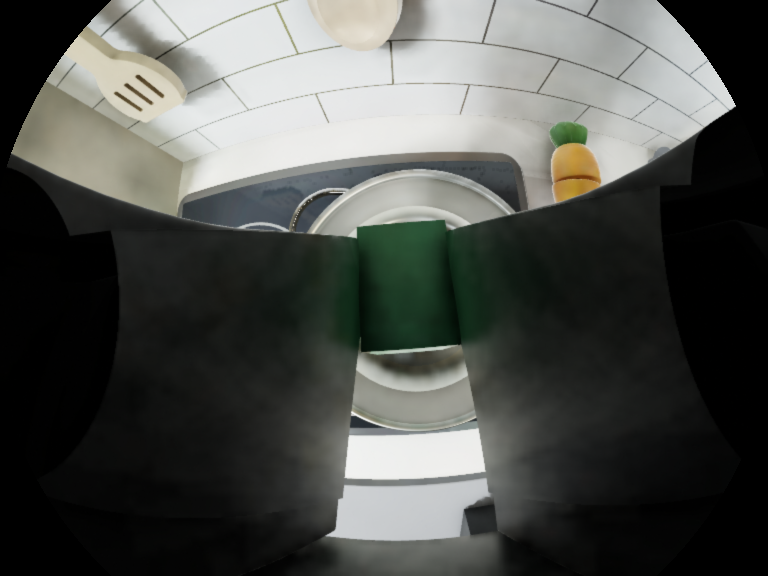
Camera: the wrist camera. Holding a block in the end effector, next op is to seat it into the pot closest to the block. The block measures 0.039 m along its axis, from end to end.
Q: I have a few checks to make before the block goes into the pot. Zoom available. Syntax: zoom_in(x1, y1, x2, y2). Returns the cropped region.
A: zoom_in(270, 50, 730, 510)
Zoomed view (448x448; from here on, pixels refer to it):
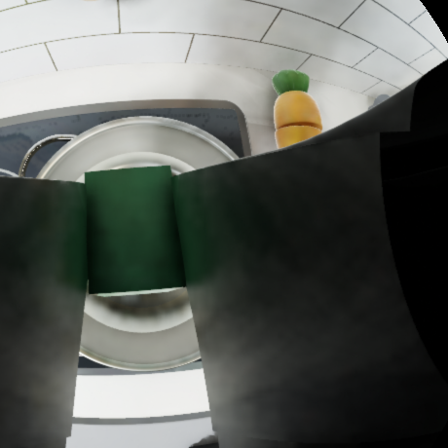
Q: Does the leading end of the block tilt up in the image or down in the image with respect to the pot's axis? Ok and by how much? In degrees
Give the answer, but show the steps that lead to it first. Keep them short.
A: Leading end at (132, 251)
30 mm back along its center line: (132, 233)
If it were straight, that would be at (134, 258)
The difference has a component of 24.7 px up in the image
At about 3.28 px/mm, that's 24.7 / 3.28 = 7.5 mm
Its rear end leans asin(7.5 / 30) = 14° that way, so its leading end points down in the image
Answer: down, 14°
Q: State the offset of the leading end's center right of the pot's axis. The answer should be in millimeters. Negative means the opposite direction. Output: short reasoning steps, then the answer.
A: Leading end at (132, 251), pot at (149, 247)
Gap along the axis ≈ 5.3 mm
Pushed straight in, it lands at (132, 250)
Its miss has a component of 16.3 px left
Scale that way ≈ 2.29 px/mm
Offset = 16.3 / 2.29 = 7.1 mm
Answer: -7.1
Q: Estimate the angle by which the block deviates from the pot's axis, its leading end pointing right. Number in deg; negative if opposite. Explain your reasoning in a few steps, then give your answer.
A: Leading end at (132, 251)
30 mm back along its center line: (132, 233)
If it were straight, that would be at (134, 258)
The difference has a component of 1.8 px left
At about 3.28 px/mm, that's 1.8 / 3.28 = 0.5 mm
Its rear end leans asin(0.5 / 30) = 1° that way, so its leading end points right
Answer: +1
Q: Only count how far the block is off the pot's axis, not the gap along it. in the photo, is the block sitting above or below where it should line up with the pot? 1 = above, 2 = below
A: 2
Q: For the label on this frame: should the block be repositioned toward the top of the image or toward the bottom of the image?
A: Top
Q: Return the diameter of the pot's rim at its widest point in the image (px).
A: 246 px
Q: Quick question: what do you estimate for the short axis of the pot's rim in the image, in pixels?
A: 243 px
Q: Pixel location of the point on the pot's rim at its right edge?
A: (267, 245)
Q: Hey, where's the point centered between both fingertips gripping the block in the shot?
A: (126, 192)
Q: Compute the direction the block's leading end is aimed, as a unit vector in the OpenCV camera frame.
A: [0.08, 0.26, 0.96]
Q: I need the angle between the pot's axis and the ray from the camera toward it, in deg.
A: 5°
